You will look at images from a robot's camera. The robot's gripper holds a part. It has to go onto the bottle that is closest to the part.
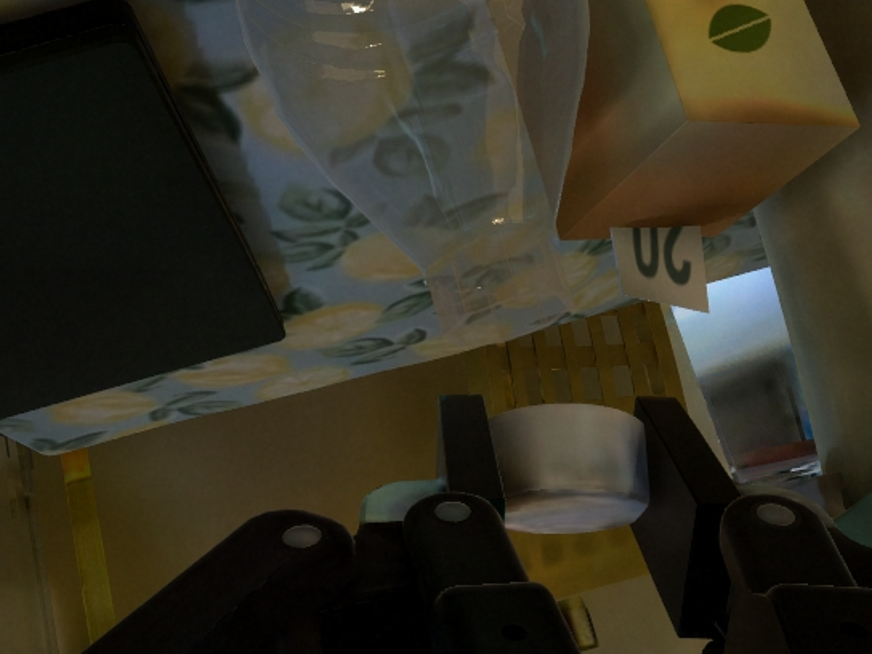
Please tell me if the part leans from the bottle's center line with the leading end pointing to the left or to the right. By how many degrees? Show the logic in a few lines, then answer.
Leading end at (558, 431)
10 mm back along its center line: (561, 490)
If it were straight, that would be at (575, 489)
The difference has a component of 14.3 px to the left
At about 6.3 px/mm, that's 14.3 / 6.3 = 2.3 mm
Its rear end leans asin(2.3 / 10) = 13° that way, so its leading end points to the right
Answer: right, 13°
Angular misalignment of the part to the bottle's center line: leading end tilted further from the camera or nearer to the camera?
further
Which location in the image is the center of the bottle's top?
(508, 320)
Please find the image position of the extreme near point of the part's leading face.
(552, 400)
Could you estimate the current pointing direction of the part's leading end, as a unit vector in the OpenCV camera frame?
[0.01, -0.93, 0.38]
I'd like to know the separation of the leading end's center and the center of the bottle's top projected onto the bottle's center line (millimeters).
20.4 mm
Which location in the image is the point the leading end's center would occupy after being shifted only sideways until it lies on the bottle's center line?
(543, 434)
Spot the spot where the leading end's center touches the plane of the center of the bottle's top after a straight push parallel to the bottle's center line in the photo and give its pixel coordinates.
(523, 317)
